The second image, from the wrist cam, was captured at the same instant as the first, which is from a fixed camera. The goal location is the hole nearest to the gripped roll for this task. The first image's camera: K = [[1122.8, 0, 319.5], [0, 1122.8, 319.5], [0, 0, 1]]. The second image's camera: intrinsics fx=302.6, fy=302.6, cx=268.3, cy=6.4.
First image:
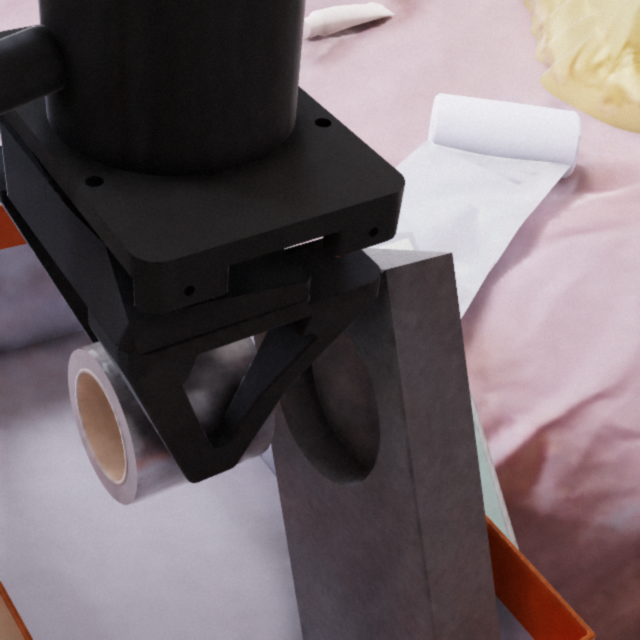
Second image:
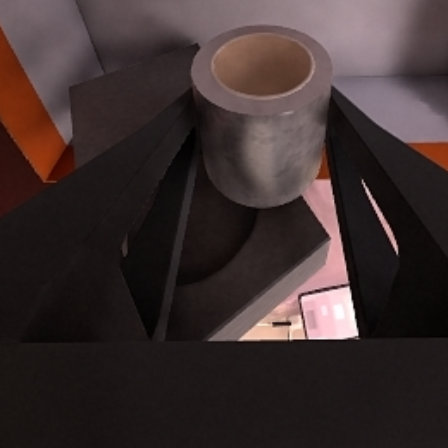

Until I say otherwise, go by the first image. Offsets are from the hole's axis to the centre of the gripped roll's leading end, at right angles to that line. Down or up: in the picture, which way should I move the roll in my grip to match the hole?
down
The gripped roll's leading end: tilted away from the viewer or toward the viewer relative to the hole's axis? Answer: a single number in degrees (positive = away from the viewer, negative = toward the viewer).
-2
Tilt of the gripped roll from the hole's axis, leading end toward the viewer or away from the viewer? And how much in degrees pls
2 degrees toward
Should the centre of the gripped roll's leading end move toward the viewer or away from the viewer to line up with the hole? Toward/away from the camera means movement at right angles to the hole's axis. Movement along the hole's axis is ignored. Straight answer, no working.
toward
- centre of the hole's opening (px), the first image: (323, 396)
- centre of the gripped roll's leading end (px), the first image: (235, 381)
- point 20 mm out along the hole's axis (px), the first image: (262, 416)
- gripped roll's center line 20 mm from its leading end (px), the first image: (174, 402)
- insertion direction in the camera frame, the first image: [0.82, -0.23, 0.52]
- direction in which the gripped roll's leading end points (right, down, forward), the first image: [0.83, -0.27, 0.48]
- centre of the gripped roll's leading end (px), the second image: (263, 147)
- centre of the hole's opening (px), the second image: (191, 196)
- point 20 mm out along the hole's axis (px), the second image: (184, 165)
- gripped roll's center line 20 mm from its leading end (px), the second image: (262, 111)
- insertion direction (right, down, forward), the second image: [0.00, 0.86, 0.52]
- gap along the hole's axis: 1.14 cm
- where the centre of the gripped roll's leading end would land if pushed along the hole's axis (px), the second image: (263, 164)
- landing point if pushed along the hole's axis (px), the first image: (268, 371)
